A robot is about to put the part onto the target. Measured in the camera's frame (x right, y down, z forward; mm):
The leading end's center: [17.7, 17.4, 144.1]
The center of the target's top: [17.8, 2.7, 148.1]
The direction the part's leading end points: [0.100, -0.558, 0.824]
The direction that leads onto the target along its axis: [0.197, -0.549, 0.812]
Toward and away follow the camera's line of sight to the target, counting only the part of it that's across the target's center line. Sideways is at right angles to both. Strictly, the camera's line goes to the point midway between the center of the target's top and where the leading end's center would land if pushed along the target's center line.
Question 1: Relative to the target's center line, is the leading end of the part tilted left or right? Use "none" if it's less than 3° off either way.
Left
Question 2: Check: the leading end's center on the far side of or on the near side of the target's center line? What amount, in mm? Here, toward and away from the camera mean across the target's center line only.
9.9 mm to the far side
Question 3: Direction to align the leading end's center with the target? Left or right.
Left
